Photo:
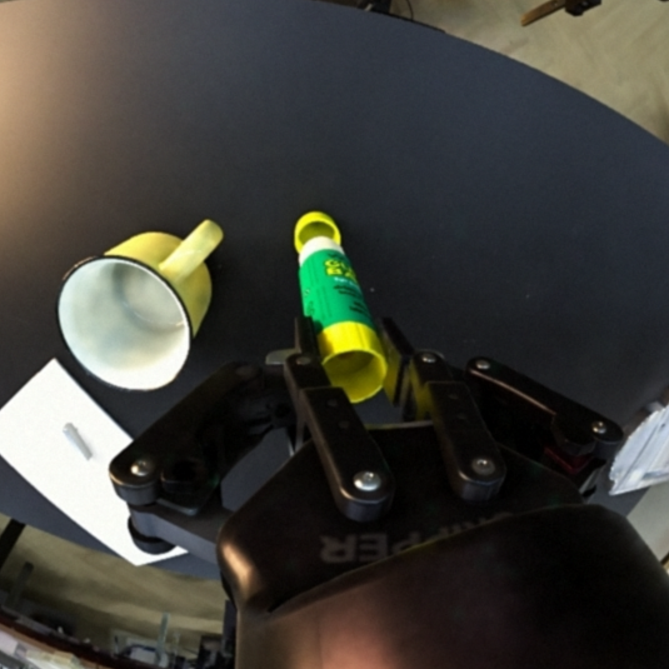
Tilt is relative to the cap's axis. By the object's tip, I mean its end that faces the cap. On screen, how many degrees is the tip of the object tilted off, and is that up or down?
9.6°, up
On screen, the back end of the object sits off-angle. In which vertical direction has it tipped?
Down
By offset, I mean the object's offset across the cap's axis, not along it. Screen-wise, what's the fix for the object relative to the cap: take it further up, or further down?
Take it further up on the screen.
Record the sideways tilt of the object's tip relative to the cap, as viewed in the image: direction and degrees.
Left, 3.7°
